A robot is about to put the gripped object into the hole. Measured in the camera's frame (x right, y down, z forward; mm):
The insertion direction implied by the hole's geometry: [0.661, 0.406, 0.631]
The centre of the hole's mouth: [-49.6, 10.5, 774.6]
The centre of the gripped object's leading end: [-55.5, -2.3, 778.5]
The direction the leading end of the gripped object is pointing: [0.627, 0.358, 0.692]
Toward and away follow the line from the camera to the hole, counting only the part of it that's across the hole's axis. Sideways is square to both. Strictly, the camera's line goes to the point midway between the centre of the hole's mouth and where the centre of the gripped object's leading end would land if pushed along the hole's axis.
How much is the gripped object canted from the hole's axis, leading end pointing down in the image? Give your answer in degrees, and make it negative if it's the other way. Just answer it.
-2
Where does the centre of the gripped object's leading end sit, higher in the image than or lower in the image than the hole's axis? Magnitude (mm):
Higher, 8.4 mm
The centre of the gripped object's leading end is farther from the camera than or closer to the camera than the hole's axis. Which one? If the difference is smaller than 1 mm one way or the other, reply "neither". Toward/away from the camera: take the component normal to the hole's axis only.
Farther
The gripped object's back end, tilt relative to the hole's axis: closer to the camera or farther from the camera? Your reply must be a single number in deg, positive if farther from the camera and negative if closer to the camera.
-5
